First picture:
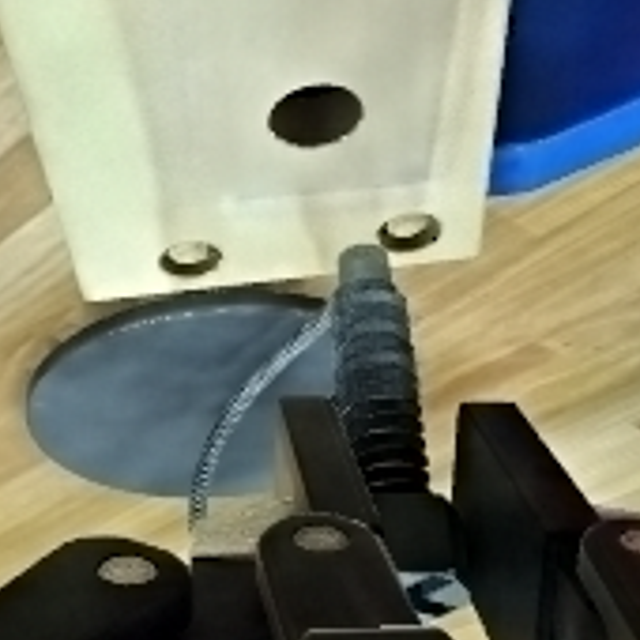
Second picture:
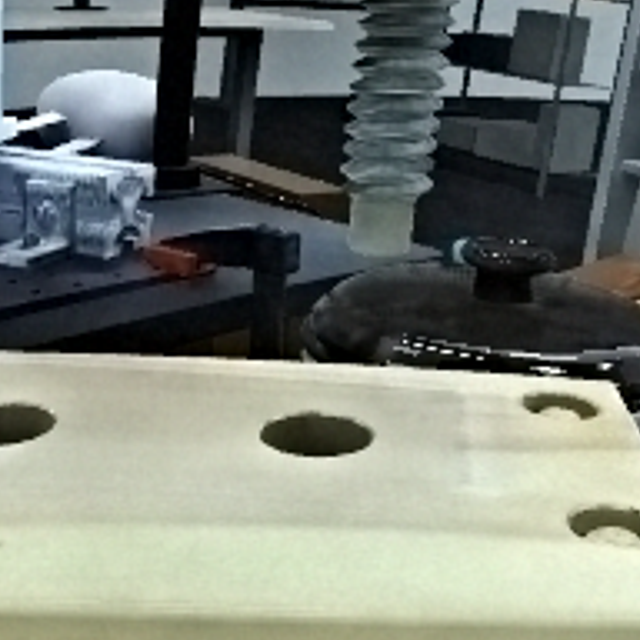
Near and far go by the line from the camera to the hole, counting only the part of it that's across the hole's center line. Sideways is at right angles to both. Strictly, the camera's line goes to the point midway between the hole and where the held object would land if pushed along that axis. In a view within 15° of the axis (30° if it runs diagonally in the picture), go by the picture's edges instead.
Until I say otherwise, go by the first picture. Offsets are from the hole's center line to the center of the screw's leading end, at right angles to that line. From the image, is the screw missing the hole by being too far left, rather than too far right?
No
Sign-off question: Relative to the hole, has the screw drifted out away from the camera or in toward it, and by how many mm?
Out away from the camera, 6 mm
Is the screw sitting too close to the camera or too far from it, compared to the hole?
Too far
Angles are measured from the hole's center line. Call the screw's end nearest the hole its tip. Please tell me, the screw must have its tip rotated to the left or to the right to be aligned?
To the left.
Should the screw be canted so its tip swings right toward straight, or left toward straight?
Left
